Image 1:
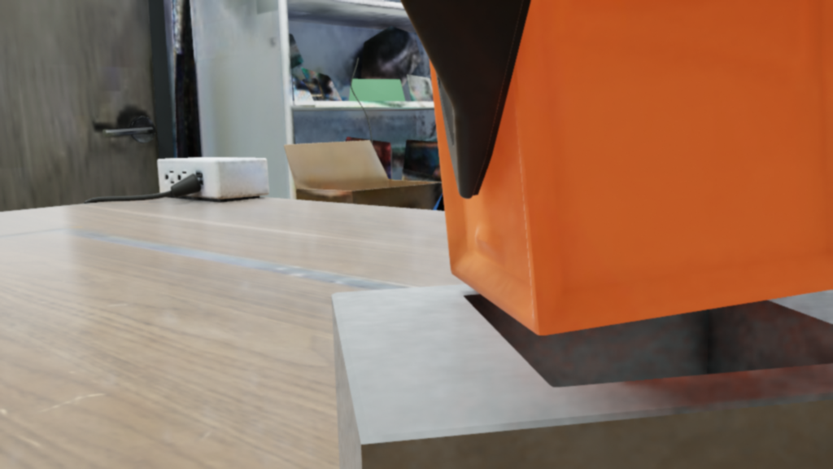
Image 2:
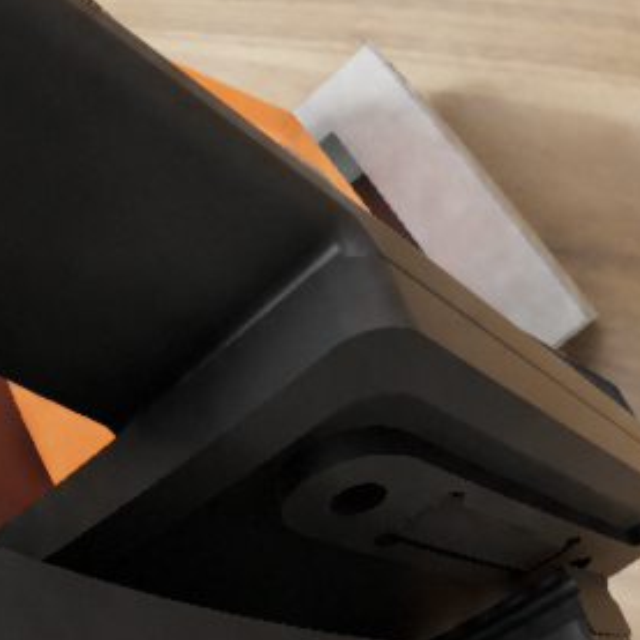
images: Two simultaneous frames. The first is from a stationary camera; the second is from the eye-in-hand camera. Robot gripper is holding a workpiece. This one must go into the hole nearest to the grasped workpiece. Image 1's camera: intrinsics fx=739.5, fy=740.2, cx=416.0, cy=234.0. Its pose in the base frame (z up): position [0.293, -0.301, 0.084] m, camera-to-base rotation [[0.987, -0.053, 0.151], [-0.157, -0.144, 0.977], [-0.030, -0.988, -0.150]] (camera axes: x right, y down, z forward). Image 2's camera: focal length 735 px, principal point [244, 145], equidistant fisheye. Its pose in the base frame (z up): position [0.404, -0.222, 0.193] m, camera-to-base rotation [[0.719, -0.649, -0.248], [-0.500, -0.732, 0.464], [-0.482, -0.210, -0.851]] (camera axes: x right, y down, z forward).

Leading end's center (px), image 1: [628, 278]
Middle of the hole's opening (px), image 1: [650, 320]
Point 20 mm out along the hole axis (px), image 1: [652, 206]
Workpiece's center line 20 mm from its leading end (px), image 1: [620, 168]
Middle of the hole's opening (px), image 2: [306, 307]
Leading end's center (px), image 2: [274, 289]
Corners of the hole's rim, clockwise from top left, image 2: [160, 280], [332, 130], [484, 335], [277, 479]
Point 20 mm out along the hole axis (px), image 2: [263, 305]
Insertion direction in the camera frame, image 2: [0.48, 0.21, 0.85]
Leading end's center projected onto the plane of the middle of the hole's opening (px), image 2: [287, 290]
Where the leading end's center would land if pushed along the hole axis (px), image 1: [627, 312]

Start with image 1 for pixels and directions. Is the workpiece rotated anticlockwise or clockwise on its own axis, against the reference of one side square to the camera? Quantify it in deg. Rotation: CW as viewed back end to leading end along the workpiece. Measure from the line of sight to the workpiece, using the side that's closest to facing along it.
26° anticlockwise

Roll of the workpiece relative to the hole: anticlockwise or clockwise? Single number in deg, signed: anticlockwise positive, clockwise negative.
2

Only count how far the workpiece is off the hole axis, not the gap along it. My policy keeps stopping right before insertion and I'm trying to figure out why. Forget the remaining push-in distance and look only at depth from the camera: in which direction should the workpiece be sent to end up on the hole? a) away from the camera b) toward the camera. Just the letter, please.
b

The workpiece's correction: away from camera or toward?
Toward the camera.

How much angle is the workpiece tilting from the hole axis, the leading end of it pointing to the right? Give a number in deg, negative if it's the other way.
4

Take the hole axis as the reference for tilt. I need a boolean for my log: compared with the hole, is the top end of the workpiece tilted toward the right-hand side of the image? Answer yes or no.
no
